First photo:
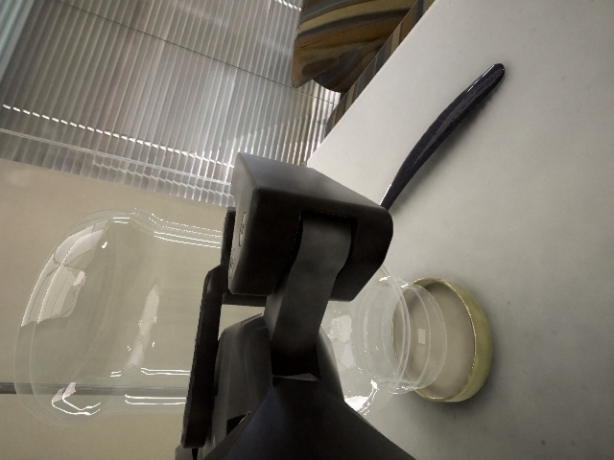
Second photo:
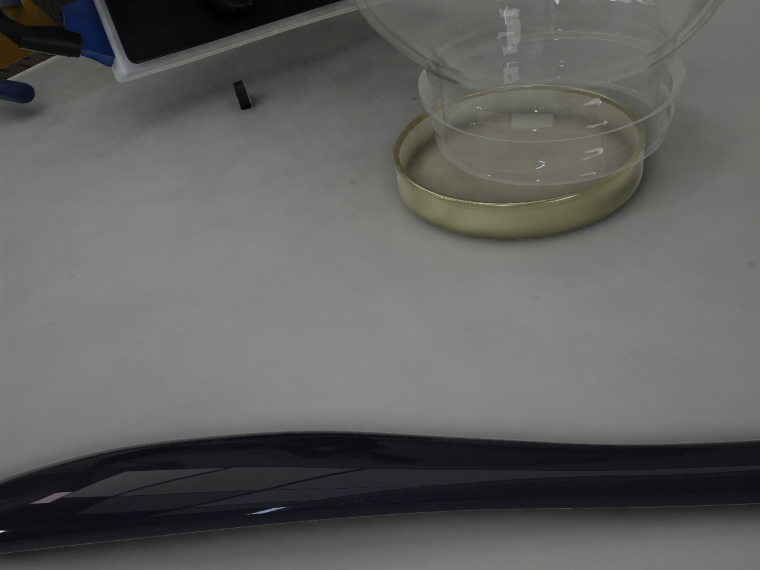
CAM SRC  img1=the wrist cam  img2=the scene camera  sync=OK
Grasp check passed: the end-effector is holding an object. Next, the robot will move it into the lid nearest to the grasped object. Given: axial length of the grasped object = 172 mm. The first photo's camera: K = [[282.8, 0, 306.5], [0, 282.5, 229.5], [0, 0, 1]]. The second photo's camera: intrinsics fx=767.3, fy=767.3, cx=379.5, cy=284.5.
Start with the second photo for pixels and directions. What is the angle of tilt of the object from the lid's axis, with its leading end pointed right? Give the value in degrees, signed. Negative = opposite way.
0

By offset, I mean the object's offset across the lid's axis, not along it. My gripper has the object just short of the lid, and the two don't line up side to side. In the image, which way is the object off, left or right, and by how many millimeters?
Right, 8.6 mm

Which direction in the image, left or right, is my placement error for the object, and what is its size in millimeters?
Right, 8.6 mm

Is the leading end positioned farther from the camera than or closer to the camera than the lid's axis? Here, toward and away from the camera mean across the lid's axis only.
closer

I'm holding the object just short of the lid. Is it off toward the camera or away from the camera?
It's off toward the camera.
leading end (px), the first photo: (410, 333)
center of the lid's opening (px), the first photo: (426, 334)
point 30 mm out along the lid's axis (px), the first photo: (381, 329)
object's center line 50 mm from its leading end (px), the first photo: (334, 325)
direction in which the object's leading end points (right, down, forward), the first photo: [0.94, 0.19, 0.29]
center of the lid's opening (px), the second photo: (515, 137)
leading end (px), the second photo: (548, 128)
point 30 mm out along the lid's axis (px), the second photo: (509, 26)
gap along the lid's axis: 3.7 mm
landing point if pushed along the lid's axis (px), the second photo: (548, 140)
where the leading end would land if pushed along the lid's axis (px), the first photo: (415, 333)

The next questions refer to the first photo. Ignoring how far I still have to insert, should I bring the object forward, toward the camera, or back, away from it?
I should bring it forward.

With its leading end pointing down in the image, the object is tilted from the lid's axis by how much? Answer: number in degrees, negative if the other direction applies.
-1

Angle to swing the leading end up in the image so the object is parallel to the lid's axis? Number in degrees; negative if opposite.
-1
